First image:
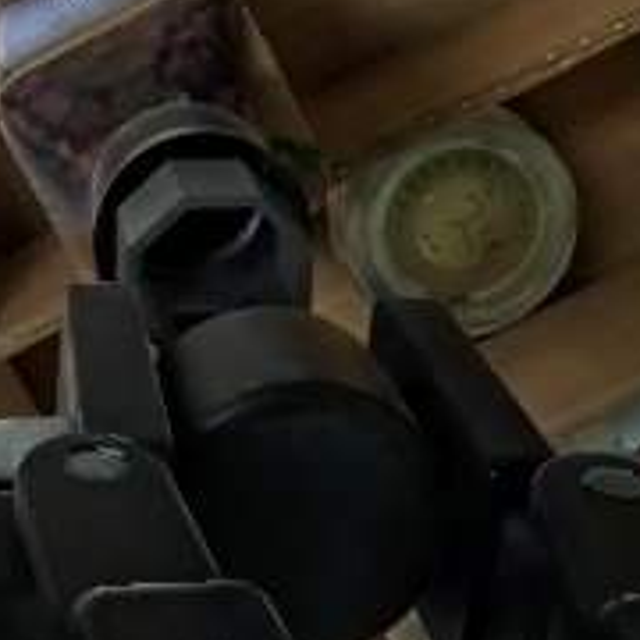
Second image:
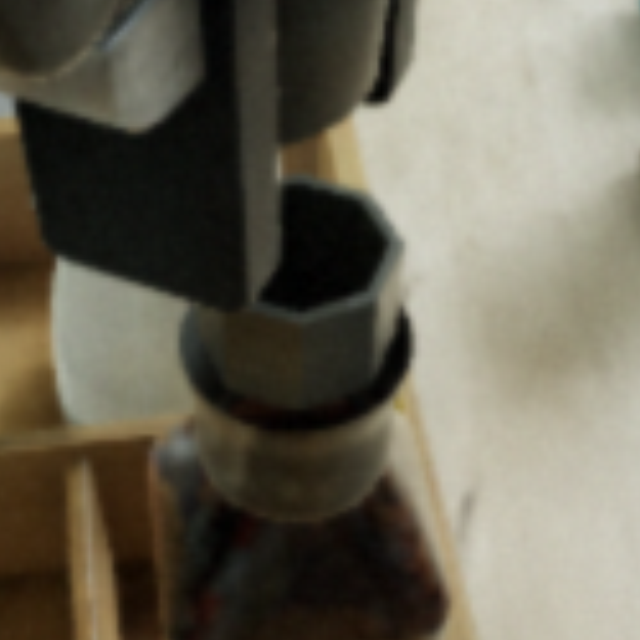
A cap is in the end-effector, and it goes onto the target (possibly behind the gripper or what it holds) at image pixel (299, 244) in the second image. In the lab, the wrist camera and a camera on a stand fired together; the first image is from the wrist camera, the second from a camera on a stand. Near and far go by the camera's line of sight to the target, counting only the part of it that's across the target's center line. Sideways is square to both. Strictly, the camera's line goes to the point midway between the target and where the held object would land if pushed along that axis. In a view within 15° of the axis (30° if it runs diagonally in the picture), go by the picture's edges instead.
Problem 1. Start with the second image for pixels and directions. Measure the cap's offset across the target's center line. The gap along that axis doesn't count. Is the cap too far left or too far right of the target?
left

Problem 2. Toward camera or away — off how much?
1.7 mm away from the camera.

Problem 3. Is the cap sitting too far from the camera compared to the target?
Yes
